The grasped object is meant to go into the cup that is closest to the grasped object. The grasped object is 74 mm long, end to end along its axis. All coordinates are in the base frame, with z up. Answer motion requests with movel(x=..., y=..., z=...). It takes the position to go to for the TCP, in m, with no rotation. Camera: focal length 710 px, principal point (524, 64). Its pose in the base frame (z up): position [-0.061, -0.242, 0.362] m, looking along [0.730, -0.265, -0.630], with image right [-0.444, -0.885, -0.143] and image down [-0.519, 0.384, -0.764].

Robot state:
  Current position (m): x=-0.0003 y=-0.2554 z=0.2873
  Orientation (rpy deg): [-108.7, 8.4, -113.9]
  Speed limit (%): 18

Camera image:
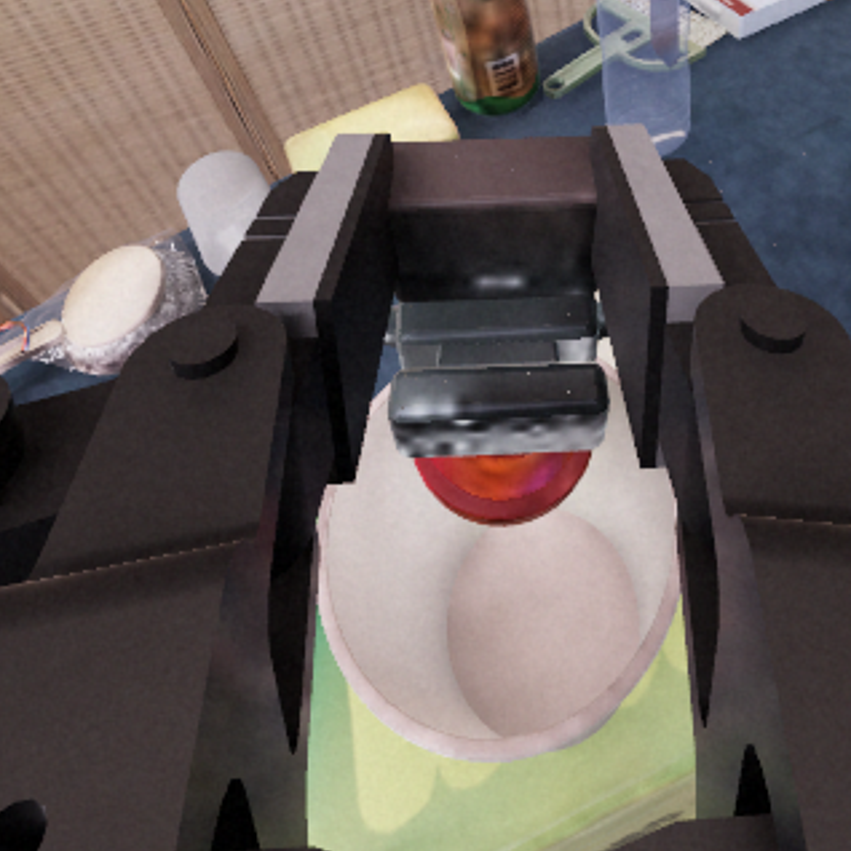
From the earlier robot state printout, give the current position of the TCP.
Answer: x=-0.0003 y=-0.2554 z=0.2873
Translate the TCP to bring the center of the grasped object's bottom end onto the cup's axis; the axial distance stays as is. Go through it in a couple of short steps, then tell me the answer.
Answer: Now at x=-0.0003 y=-0.2554 z=0.2873
Move by x=-0.0087 y=0.0068 z=0.0000
x: -0.0003 - 0.0087 = -0.0090
y: -0.2554 + 0.0068 = -0.2486
z: 0.2873 + 0.0000 = 0.2873
=> movel(x=-0.0090, y=-0.2486, z=0.2873)
